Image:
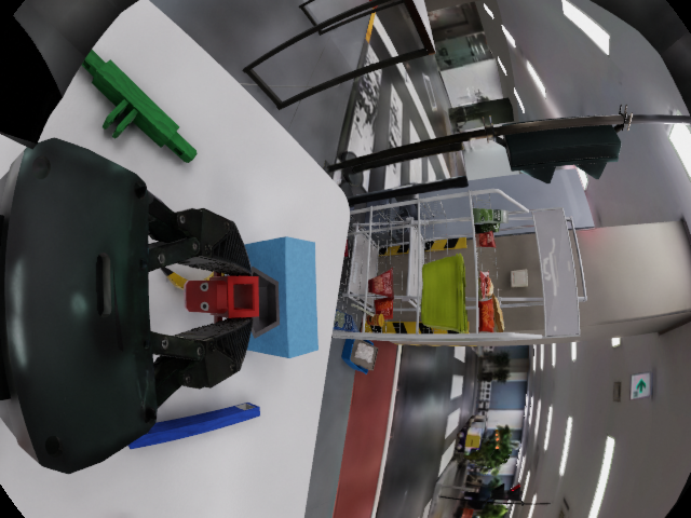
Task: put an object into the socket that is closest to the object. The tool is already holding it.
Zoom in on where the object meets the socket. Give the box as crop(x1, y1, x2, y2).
crop(170, 200, 350, 380)
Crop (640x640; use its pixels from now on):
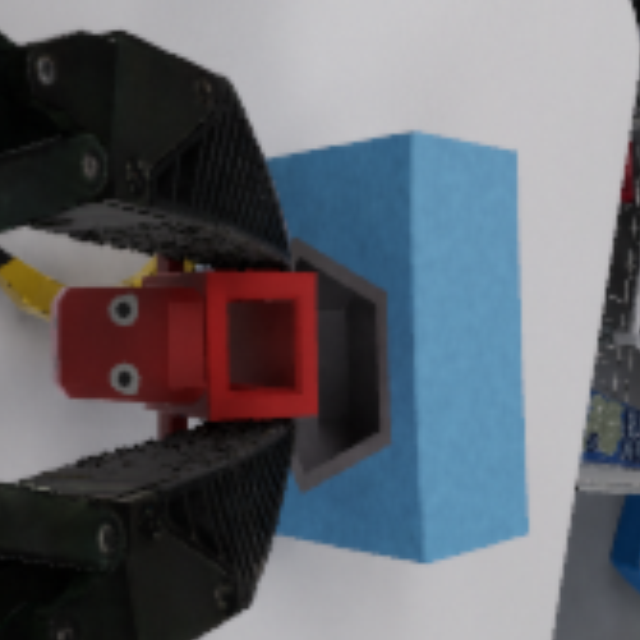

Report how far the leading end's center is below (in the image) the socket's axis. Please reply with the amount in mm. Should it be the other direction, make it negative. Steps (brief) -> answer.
Leading end at (276, 343), socket at (326, 366)
Gap along the axis ≈ 23.7 mm
Pushed straight in, it lands at (356, 341)
Its miss has a component of 24.1 px toward the top of the picture
Scale that way ≈ 4.35 px/mm
Offset = 24.1 / 4.35 = 5.5 mm
So: -5.5

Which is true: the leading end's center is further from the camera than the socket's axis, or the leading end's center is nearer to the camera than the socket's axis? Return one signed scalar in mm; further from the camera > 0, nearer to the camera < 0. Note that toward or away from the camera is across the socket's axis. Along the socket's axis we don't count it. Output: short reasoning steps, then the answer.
Leading end at (276, 343), socket at (326, 366)
Gap along the axis ≈ 23.7 mm
Pushed straight in, it lands at (356, 341)
Its miss has a component of 32.0 px nearer to the camera
Scale that way ≈ 2.91 px/mm
Offset = 32.0 / 2.91 = 11.0 mm
So: -11.0

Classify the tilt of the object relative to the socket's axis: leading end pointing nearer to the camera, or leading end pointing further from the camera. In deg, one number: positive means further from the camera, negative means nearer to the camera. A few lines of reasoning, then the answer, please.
If it were straight, the object would be seen about 51° from end-on
It's seen about 61° from end-on
Its tail end leans 61 - 51 = 10° further from the camera, so its leading end points nearer to the camera
So: -10

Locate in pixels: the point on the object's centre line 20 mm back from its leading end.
(190, 343)

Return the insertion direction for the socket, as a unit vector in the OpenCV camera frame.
[0.52, 0.08, 0.85]

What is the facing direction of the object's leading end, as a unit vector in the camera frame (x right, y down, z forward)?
[0.66, 0.06, 0.75]

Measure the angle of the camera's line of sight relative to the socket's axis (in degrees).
48

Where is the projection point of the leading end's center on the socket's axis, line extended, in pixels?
(246, 370)
